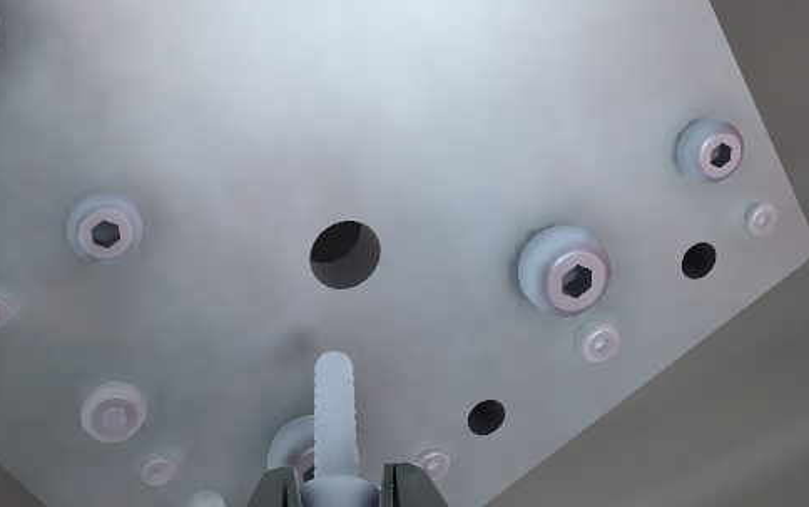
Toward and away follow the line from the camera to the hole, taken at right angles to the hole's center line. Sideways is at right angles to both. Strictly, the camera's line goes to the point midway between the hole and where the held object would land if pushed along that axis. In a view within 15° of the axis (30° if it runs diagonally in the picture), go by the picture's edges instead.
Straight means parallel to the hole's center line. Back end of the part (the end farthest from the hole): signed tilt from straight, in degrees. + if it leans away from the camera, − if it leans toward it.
1.9°
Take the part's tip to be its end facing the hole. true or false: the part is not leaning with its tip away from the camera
true
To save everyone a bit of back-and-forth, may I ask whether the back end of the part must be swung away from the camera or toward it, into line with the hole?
Toward
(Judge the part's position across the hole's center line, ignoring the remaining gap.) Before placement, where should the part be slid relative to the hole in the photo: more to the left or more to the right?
It should be slid more to the right.
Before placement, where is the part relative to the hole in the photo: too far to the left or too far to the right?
It's too far to the left.
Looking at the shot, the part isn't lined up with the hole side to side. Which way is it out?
Left
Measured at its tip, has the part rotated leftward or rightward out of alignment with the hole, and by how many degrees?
Rightward, 18.0°
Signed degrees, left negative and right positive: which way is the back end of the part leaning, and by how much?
-18.0°
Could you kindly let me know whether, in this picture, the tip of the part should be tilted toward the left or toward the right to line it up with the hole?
The tip should be tilted toward the left.
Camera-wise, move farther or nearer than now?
Nearer
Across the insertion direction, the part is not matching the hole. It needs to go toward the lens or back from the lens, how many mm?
Toward the lens, 7.6 mm.
